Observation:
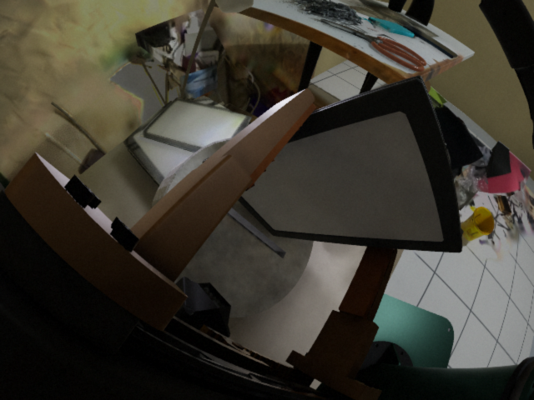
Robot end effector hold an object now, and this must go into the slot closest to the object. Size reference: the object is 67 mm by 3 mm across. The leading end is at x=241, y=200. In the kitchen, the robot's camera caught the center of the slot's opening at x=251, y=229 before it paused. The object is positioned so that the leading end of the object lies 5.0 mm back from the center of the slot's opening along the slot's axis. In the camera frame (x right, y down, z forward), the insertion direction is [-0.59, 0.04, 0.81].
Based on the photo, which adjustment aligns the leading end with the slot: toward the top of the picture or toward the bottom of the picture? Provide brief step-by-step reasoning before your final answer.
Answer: Leading end at x=241, y=200, slot at x=251, y=229
Gap along the axis ≈ 5.0 mm
Pushed straight in, it lands at x=237, y=201
Its miss has a component of 28.0 px toward the top of the picture
Scale that way ≈ 1.57 px/mm
Offset = 28.0 / 1.57 = 17.8 mm
So: down
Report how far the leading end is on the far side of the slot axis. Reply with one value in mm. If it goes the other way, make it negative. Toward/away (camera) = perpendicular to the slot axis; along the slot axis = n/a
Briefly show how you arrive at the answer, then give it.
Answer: Leading end at x=241, y=200, slot at x=251, y=229
Gap along the axis ≈ 5.0 mm
Pushed straight in, it lands at x=237, y=201
Its miss has a component of 15.3 px nearer to the camera
Scale that way ≈ 1.35 px/mm
Offset = 15.3 / 1.35 = 11.3 mm
So: -11.3
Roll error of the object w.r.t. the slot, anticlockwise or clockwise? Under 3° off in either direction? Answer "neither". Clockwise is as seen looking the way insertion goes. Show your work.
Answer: Across its leading end, its midline runs from x=203, y=160 to x=274, y=234
Matched to the slot, that would run from x=200, y=163 to x=275, y=231
So it's rolled about 4° clockwise
So: clockwise
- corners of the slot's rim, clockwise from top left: x=214, y=192, x=286, y=252, x=283, y=258, x=209, y=199
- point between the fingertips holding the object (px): x=351, y=190
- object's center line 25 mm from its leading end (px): x=265, y=199
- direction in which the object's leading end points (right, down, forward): [-0.60, 0.04, 0.80]
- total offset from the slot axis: 21.1 mm
